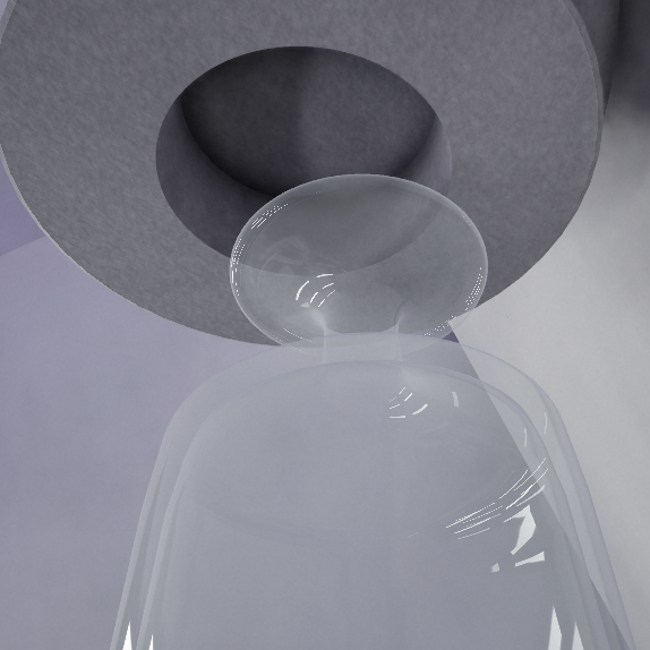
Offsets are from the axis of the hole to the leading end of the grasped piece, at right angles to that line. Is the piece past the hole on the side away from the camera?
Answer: Yes
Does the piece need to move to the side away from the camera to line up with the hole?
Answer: No
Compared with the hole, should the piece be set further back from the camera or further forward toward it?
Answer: Further forward
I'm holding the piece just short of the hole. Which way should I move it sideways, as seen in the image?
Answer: Left.
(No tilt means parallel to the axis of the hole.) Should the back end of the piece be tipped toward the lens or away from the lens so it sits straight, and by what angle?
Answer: Away from the lens, 2°
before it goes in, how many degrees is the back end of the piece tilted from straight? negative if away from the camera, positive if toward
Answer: +2°
